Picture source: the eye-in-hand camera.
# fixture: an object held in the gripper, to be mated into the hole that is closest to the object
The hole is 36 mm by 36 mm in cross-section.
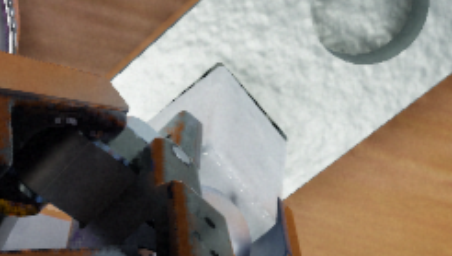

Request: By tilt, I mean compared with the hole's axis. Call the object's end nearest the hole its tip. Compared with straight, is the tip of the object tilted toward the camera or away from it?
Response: The tip is tilted 2.4° toward the camera.
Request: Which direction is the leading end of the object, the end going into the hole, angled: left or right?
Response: right
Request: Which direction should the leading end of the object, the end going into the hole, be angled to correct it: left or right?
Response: left
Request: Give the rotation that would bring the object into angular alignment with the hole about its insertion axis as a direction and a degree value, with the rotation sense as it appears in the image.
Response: anticlockwise 2.1 deg
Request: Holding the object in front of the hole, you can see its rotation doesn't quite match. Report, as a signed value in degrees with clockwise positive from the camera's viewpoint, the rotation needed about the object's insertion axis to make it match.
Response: -2.1 degrees
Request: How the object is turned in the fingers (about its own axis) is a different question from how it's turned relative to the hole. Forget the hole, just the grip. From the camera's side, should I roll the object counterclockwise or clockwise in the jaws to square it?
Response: counterclockwise
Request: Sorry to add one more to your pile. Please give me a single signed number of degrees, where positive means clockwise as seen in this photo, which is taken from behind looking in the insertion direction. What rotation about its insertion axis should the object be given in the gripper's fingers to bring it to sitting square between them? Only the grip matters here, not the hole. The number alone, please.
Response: -6.6
